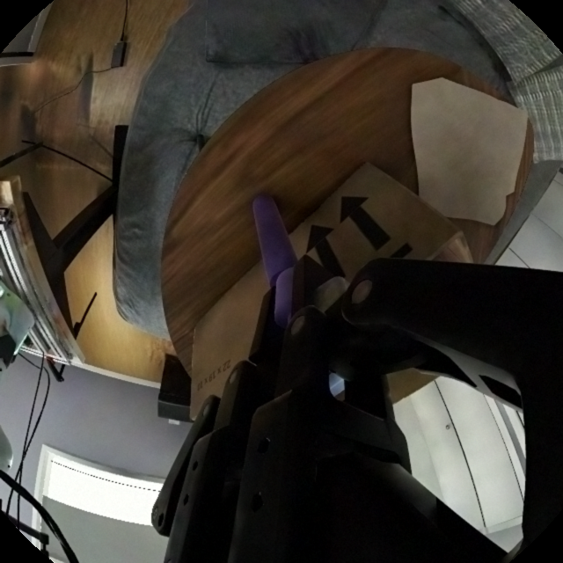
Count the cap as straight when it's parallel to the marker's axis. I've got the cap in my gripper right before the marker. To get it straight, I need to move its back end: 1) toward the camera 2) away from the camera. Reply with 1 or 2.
2
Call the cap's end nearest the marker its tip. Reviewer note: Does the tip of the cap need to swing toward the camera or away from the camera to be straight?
The tip needs to swing 6.1° toward the camera.
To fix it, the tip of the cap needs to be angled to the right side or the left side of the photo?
It needs to be angled to the left side.
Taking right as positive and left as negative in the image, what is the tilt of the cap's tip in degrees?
5.7°
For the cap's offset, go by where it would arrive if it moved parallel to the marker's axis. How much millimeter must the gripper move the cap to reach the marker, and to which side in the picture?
3.7 mm to the left
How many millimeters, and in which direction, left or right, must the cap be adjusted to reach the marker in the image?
3.7 mm, left
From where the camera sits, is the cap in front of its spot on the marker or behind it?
in front
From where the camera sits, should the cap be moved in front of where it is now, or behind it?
behind
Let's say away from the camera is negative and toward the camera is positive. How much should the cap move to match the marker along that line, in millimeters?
-5.9 mm
